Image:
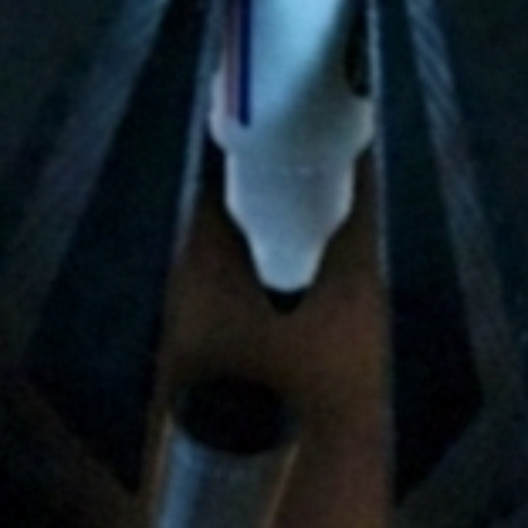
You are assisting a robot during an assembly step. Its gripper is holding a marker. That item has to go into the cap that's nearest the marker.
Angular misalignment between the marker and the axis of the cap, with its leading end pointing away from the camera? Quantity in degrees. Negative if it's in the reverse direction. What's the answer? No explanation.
7
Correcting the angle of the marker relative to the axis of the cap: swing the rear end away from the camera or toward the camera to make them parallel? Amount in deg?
away, 7°
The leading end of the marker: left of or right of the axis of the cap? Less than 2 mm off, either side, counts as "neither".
right
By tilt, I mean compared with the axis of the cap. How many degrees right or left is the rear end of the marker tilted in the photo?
8° left.
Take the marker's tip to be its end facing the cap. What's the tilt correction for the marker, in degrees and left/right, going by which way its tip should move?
8° left
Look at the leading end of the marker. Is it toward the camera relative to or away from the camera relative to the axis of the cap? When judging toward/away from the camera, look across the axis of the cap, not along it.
away
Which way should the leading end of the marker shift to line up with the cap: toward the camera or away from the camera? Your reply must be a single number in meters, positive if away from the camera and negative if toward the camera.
-0.003
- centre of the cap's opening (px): (236, 414)
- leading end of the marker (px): (285, 312)
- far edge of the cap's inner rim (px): (246, 380)
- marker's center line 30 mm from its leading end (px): (292, 107)
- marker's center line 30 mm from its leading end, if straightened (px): (336, 97)
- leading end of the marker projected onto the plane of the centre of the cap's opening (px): (261, 401)
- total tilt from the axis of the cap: 10°
